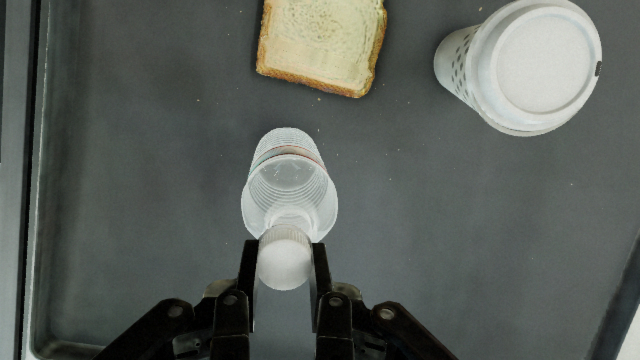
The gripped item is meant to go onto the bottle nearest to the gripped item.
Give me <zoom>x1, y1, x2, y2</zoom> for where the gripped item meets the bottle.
<zoom>220, 180, 330, 290</zoom>
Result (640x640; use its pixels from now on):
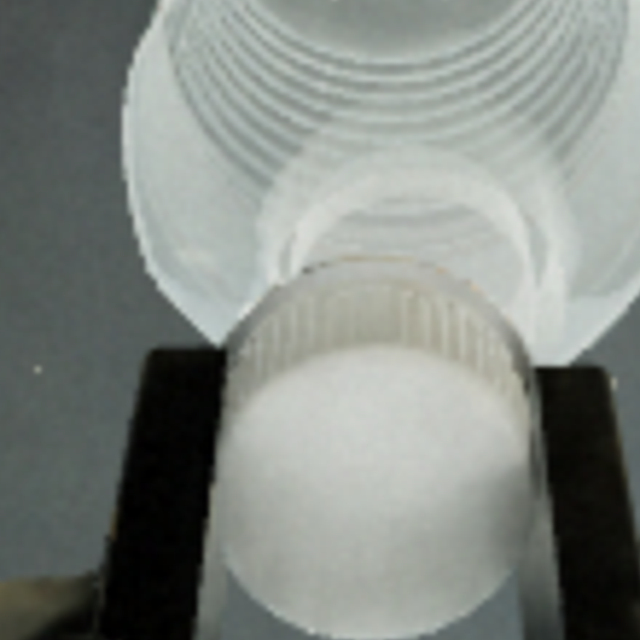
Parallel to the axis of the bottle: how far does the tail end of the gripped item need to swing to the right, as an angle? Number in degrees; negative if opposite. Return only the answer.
-1
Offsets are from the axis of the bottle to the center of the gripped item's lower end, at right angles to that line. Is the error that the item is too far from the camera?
Yes
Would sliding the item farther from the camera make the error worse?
Yes
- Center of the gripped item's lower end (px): [373, 405]
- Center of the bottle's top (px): [412, 312]
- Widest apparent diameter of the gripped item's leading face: 332 px
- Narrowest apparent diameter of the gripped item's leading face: 298 px
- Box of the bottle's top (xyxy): [286, 194, 538, 428]
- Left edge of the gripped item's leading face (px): [205, 409]
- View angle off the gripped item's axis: 26°
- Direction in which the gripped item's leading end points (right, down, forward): [-0.09, -0.29, 0.95]
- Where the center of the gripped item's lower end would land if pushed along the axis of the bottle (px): [374, 335]
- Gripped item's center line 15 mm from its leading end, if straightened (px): [372, 488]
